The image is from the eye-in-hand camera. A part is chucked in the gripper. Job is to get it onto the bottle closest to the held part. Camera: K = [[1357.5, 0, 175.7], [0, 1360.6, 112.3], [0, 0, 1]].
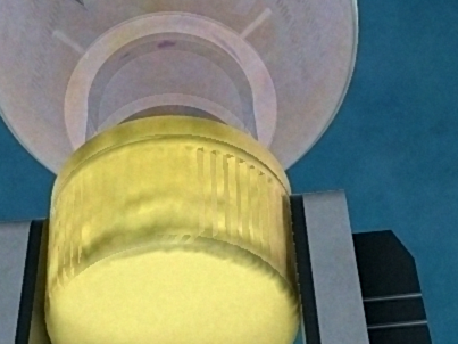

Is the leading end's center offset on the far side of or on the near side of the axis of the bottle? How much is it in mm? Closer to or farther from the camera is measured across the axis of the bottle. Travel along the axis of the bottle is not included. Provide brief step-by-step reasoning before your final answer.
Leading end at (171, 207), bottle at (172, 175)
Gap along the axis ≈ 16.7 mm
Pushed straight on, it lands at (171, 146)
Its miss has a component of 28.7 px to the near side
Scale that way ≈ 6.37 px/mm
Offset = 28.7 / 6.37 = 4.5 mm
=> Near side, 4.5 mm
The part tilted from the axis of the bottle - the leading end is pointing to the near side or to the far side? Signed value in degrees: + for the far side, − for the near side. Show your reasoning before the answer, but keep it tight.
If it were straight, the part would be seen about 30° from end-on
It's seen about 44° from end-on
Its rear end leans 44 - 30 = 14° to the far side, so its leading end points to the near side
=> -14
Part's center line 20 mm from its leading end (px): (173, 328)
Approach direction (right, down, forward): [0.00, -0.44, 0.90]
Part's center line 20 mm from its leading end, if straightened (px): (172, 295)
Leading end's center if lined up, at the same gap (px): (172, 237)
